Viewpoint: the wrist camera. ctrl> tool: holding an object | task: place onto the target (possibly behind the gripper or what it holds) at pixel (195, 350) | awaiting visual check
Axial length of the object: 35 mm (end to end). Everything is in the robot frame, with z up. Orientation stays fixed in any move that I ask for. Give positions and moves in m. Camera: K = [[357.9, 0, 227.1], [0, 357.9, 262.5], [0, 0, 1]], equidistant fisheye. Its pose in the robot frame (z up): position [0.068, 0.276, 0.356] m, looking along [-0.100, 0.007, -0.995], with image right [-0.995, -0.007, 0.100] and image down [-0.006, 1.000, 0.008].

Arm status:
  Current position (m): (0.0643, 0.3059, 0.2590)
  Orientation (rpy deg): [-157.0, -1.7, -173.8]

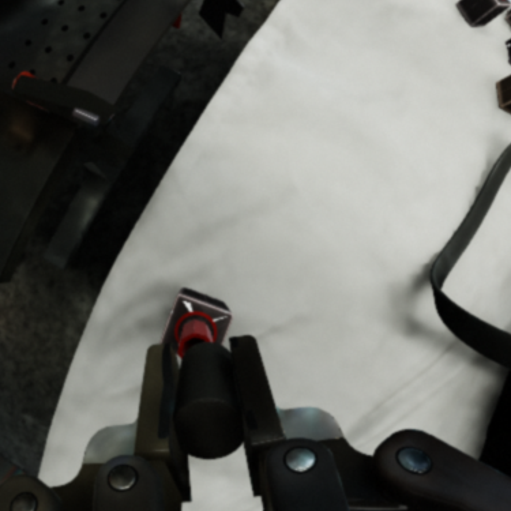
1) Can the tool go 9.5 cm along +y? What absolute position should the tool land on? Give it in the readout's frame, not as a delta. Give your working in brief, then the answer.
Now at (0.0643, 0.3059, 0.2590)
Move by (0.0000, 0.0950, 0.0000)
x: 0.0643 + 0.0000 = 0.0643
y: 0.3059 + 0.0950 = 0.4009
z: 0.2590 + 0.0000 = 0.2590
Answer: (0.0643, 0.4009, 0.2590)
